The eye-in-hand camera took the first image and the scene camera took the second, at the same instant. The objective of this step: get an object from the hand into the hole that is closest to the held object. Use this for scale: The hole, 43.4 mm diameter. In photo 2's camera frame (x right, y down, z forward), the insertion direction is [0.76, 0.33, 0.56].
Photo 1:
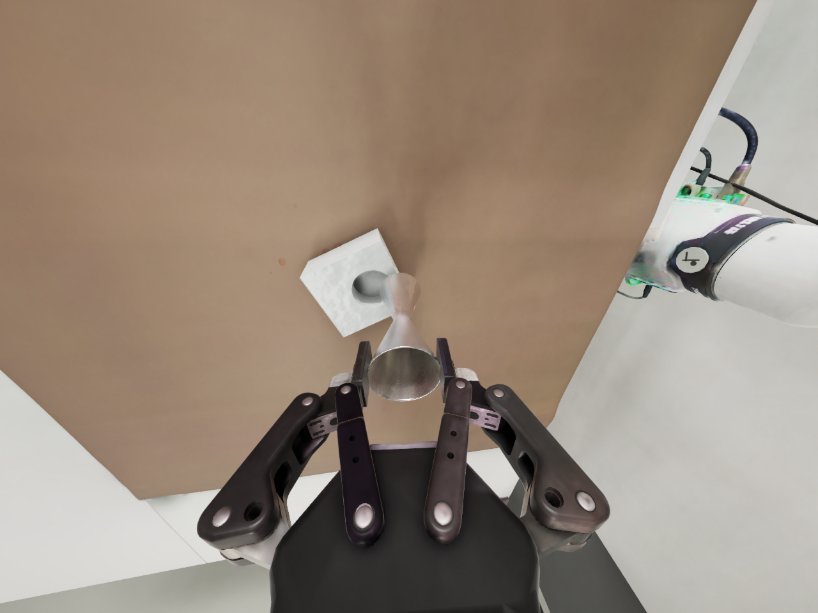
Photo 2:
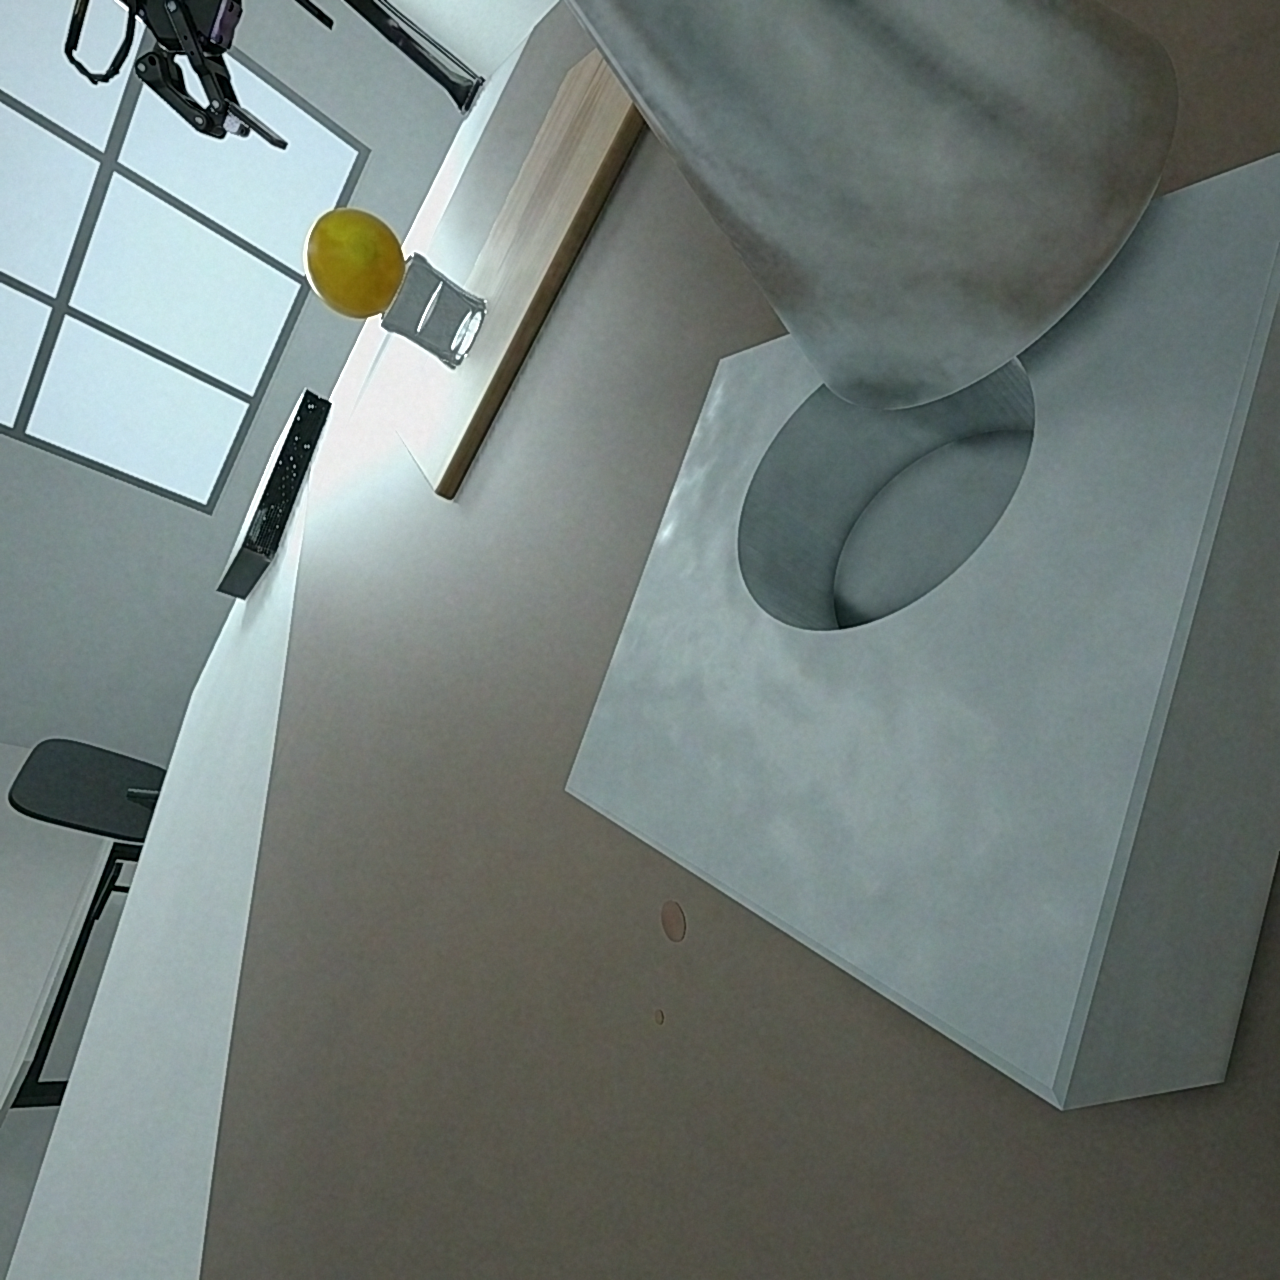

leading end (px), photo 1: (400, 291)
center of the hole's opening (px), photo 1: (373, 289)
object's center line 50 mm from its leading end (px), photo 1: (401, 318)
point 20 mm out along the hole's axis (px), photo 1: (373, 298)
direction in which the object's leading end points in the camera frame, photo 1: [-0.05, -0.51, 0.86]
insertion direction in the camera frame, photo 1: [-0.17, -0.49, 0.85]
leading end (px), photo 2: (956, 235)
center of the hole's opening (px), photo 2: (858, 479)
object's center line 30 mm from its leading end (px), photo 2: (776, 52)
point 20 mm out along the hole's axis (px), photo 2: (761, 398)
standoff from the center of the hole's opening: 9.2 mm
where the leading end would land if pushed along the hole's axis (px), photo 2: (991, 285)
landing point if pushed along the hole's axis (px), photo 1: (399, 287)

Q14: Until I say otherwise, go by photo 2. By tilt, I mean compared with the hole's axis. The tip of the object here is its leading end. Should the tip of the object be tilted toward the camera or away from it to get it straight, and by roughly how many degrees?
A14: Toward the camera, 3°

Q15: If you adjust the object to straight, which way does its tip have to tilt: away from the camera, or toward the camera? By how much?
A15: Toward the camera, 3 degrees

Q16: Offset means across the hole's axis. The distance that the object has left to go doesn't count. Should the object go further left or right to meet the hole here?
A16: left

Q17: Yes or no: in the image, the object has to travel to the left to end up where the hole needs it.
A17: Yes

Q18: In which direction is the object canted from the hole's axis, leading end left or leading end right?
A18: right

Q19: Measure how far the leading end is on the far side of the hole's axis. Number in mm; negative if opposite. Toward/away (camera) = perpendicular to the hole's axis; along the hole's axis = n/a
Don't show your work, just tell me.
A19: 10.2

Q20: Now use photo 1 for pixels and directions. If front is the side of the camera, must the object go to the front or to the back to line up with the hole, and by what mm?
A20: To the front, 3.8 mm.

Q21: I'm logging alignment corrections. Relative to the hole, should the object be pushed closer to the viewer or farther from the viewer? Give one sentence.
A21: It should be pushed closer to the viewer.
